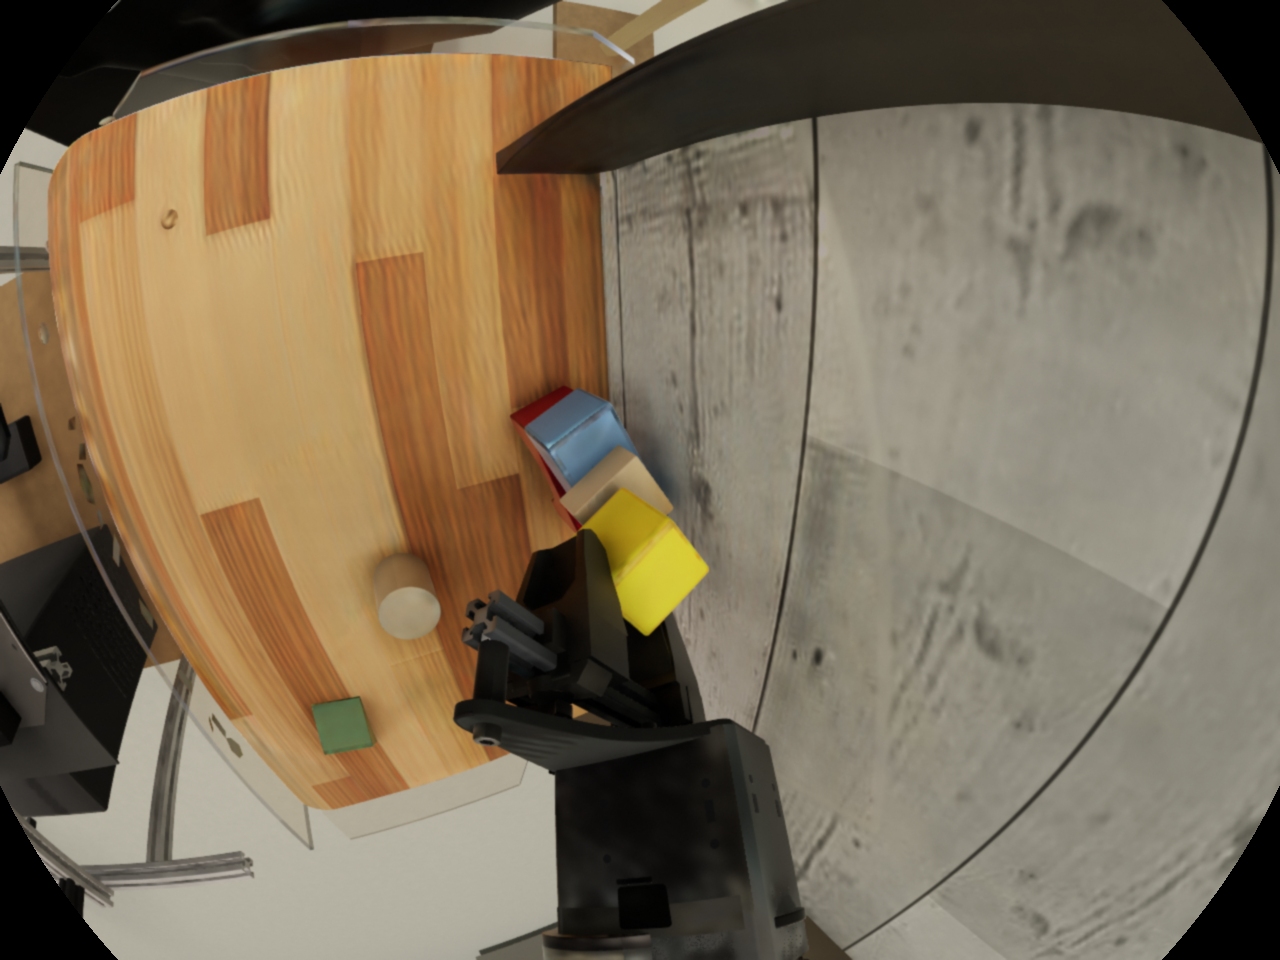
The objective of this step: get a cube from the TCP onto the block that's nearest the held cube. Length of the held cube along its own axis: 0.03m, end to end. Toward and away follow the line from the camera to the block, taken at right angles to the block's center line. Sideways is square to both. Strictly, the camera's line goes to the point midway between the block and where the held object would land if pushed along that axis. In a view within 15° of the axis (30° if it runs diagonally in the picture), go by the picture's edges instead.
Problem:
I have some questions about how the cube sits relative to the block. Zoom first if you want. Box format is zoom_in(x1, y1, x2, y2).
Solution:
zoom_in(510, 430, 790, 710)
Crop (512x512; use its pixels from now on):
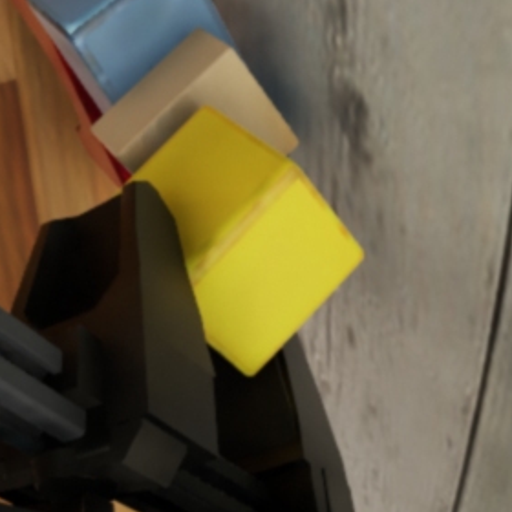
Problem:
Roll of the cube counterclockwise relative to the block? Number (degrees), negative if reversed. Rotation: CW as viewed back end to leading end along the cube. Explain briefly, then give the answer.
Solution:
Across its leading end, its midline runs from [130, 259] to [241, 146]
Matched to the block, that would run from [129, 259] to [242, 146]
So it's rolled about 1° counterclockwise
Answer: 1
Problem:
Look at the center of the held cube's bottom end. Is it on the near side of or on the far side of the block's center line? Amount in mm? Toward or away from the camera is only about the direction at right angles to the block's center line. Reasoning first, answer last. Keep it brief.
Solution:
Leading end at [186, 202], block at [215, 150]
Gap along the axis ≈ 6.4 mm
Pushed straight on, it lands at [170, 187]
Its miss has a component of 8.6 px to the near side
Scale that way ≈ 4.03 px/mm
Offset = 8.6 / 4.03 = 2.1 mm
Answer: near side, 2.1 mm
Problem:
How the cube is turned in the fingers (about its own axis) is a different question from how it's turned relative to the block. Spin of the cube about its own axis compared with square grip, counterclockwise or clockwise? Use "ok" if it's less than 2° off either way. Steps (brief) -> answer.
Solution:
Across its leading end, its midline runs from [130, 259] to [241, 146]
Square in the fingers, that would run from [131, 260] to [241, 145]
So it's rolled about 1° clockwise
Answer: ok
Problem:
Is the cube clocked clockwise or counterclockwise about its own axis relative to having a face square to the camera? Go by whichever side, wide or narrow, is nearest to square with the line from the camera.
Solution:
clockwise
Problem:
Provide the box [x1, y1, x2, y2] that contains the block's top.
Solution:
[115, 45, 303, 245]
